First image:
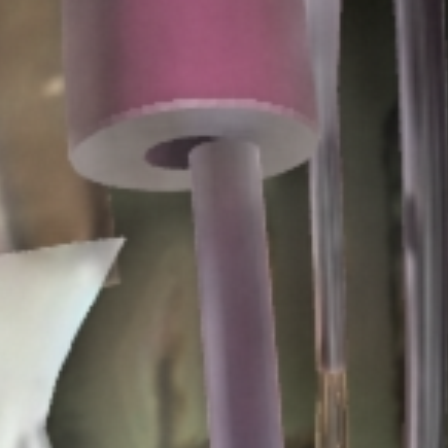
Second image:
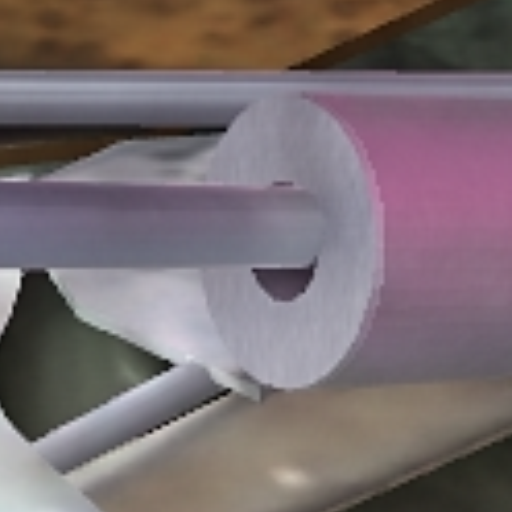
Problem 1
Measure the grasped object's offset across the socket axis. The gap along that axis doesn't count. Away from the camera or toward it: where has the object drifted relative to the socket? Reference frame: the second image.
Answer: Toward it
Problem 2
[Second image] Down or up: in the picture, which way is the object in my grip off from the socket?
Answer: up
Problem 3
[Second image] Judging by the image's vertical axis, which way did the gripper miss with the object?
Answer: Up
